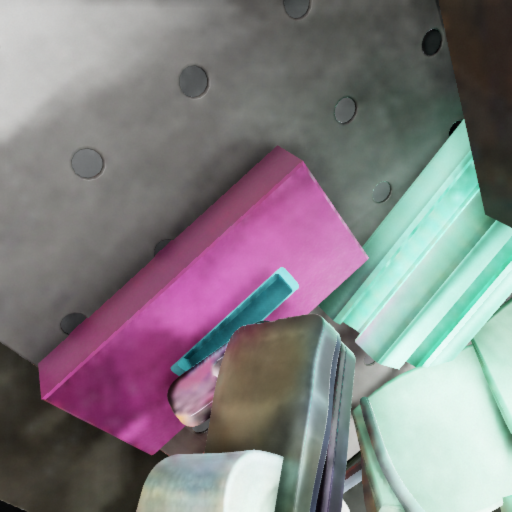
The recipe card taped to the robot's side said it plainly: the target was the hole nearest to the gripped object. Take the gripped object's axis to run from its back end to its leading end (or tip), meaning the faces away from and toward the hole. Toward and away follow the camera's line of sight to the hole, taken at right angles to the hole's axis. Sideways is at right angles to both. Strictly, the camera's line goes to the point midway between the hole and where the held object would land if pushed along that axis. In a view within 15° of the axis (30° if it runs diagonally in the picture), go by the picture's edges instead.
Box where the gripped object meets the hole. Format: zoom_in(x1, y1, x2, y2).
zoom_in(80, 210, 370, 500)
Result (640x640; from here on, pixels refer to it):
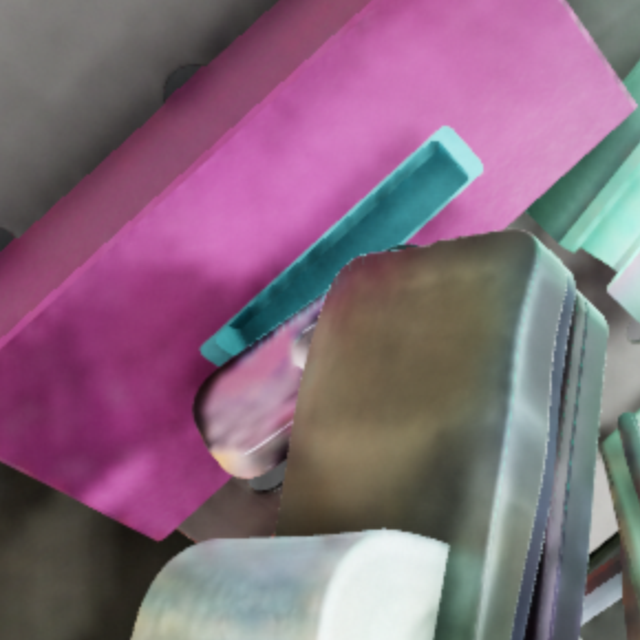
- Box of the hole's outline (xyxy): [211, 136, 472, 373]
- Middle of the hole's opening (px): (344, 257)
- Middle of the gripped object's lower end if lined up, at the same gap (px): (360, 282)
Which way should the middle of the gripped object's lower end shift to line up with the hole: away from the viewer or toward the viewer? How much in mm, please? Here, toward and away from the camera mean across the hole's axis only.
Toward, 0.5 mm
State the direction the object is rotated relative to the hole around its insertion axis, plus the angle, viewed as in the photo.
clockwise, 12.1°
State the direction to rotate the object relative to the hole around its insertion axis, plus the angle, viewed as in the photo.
counterclockwise, 12.1°
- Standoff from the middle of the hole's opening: 4.3 mm
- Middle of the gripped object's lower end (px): (305, 321)
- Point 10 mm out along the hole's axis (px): (384, 317)
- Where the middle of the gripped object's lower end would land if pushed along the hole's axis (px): (290, 295)
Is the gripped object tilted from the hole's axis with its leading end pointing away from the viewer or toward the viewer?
Away
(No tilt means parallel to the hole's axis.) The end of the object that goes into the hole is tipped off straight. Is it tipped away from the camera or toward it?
away
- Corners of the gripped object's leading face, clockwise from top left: (187, 386), (401, 233), (416, 260), (208, 411)
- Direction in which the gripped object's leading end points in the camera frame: [-0.44, -0.40, 0.81]
